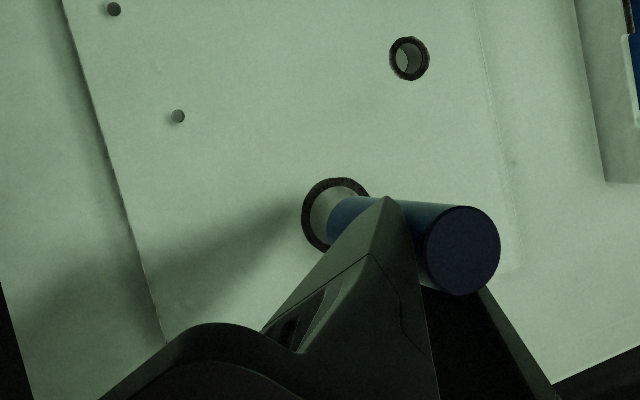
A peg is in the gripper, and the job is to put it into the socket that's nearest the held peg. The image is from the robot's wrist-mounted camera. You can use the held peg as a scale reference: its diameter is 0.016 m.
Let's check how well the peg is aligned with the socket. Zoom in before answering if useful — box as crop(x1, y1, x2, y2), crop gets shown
crop(190, 60, 510, 380)
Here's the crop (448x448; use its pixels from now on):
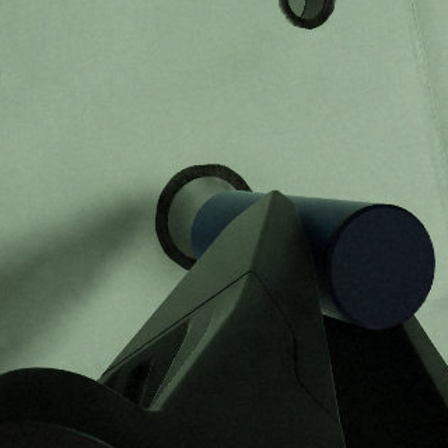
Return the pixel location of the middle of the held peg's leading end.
(232, 235)
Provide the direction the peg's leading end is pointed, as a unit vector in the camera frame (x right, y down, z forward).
[-0.33, -0.04, 0.94]
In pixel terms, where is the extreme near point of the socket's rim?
(169, 206)
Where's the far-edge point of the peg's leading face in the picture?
(271, 247)
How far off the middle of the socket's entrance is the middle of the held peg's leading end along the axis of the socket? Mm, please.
23 mm
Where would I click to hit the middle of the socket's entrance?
(208, 219)
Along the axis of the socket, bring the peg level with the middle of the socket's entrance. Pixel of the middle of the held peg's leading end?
(187, 220)
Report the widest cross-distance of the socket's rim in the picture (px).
85 px
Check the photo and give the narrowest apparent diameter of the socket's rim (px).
78 px
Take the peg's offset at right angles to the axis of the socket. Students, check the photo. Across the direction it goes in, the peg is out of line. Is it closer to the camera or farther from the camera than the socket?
Closer
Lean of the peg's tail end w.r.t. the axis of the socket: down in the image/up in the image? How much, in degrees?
up, 3°
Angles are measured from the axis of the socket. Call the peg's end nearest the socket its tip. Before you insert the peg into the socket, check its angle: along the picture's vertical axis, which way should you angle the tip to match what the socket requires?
Up
